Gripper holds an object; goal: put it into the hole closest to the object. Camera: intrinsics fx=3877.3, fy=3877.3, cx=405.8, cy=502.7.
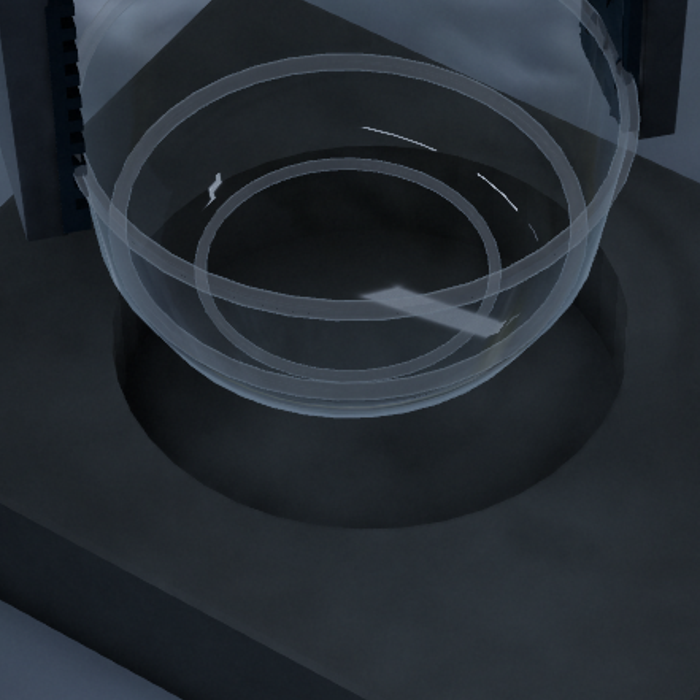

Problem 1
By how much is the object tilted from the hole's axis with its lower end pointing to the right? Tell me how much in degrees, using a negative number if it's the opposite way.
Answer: -1
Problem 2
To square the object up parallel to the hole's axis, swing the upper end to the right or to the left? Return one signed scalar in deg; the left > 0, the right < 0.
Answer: 1
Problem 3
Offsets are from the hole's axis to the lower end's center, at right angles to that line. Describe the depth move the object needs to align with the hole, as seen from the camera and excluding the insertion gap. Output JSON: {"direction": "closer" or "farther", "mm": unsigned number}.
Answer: {"direction": "closer", "mm": 9}
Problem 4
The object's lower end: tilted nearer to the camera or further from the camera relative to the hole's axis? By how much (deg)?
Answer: Nearer, 1°
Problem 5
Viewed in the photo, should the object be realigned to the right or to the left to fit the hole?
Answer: Right
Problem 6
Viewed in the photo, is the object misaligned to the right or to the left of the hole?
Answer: Left
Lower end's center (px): (347, 275)
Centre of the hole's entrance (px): (371, 329)
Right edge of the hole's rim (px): (630, 325)
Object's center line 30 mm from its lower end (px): (349, 130)
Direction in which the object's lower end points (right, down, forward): [-0.02, 0.65, 0.76]
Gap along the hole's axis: 2 mm
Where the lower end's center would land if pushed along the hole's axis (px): (348, 286)
